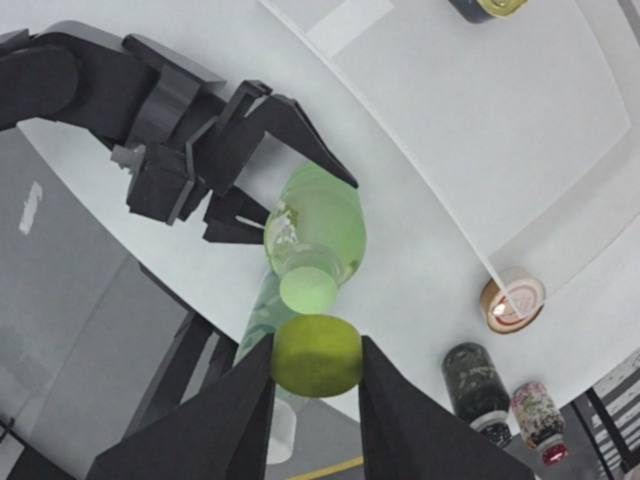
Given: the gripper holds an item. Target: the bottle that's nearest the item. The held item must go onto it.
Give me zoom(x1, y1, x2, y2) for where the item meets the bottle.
zoom(230, 200, 440, 410)
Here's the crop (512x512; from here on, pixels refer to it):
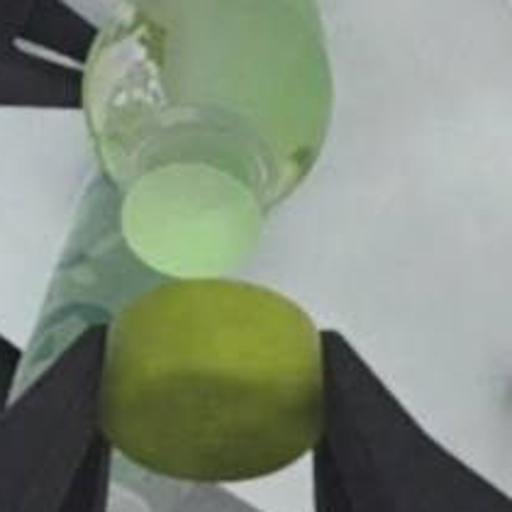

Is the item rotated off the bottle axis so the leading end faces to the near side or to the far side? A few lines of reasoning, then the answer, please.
If it were straight, the item would be seen about 44° from end-on
It's seen about 51° from end-on
Its back end leans 51 - 44 = 7° to the far side, so its leading end points to the near side
=> near side

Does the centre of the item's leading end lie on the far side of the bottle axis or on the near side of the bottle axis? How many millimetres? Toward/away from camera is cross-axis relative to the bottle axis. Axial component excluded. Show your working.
Leading end at (214, 352), bottle at (191, 224)
Gap along the axis ≈ 36.3 mm
Pushed straight on, it lands at (222, 211)
Its miss has a component of 15.7 px to the near side
Scale that way ≈ 4.58 px/mm
Offset = 15.7 / 4.58 = 3.4 mm
=> near side, 3.4 mm

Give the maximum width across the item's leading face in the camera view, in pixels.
215 px

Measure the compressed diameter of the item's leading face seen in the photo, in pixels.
134 px

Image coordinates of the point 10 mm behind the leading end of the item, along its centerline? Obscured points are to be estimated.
(211, 409)

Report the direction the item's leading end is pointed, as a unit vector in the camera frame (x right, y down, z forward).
[0.03, -0.53, 0.85]

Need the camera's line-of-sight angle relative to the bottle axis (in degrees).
35 degrees

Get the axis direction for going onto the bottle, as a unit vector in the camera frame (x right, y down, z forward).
[0.04, -0.43, 0.90]

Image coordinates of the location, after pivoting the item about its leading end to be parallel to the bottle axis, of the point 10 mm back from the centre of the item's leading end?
(210, 404)

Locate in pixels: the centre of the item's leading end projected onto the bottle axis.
(174, 365)
